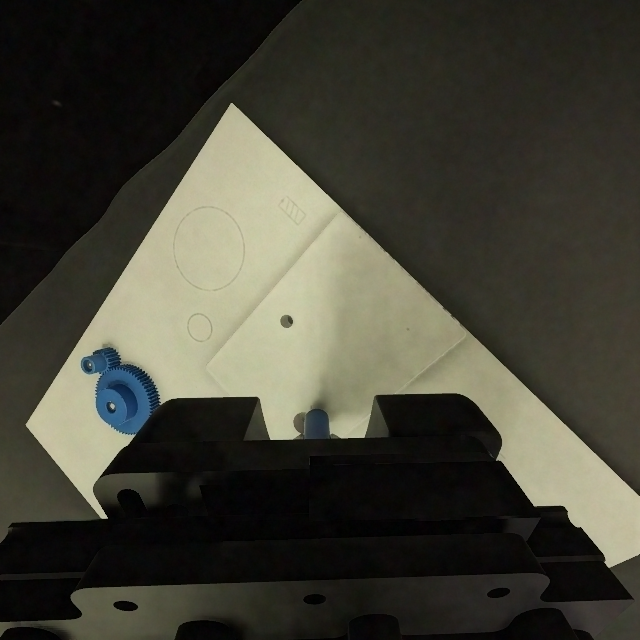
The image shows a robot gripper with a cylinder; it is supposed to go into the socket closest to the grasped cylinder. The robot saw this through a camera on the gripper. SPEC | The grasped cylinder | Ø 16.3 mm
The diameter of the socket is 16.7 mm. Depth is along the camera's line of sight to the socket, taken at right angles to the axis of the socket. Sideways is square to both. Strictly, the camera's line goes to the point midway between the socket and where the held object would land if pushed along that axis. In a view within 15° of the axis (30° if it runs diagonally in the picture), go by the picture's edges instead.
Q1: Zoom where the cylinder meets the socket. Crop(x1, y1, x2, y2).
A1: crop(270, 380, 370, 480)
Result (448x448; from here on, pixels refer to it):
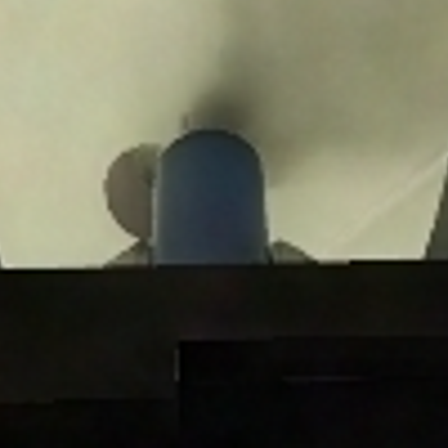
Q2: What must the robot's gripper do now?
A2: Swing the cylinder's rear end 17° to the left, pivoting on its leading end. Shift the cylinder 6 mm to the left and 11 mm further from the camera. Then guide it straight in.
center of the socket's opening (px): [155, 195]
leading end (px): [209, 173]
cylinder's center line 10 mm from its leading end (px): [210, 218]
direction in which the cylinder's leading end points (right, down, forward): [-0.02, -0.27, 0.96]
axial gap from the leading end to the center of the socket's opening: 4 mm
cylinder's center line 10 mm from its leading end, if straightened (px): [191, 208]
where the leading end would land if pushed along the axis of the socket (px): [215, 161]
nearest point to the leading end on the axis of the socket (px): [148, 208]
